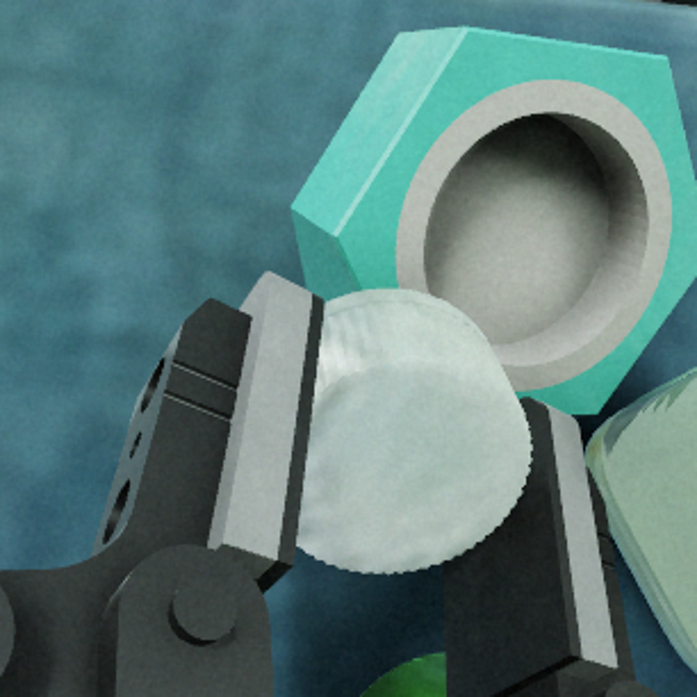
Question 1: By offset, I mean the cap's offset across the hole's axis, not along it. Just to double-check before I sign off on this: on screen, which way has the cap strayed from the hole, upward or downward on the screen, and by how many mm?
Downward, 17.4 mm
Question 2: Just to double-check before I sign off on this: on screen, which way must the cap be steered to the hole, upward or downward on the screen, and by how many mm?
Upward, 17.4 mm
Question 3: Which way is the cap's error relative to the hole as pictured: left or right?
Left
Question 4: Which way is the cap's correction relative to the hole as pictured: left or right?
Right
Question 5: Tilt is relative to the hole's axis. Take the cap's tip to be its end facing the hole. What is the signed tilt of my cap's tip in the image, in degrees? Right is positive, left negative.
9°
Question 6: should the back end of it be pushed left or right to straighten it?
right
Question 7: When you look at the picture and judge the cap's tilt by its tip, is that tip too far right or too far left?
The tip is too far right.
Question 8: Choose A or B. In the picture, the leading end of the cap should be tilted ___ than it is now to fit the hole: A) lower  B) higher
A
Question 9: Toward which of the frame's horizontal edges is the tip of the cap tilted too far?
Toward the top edge
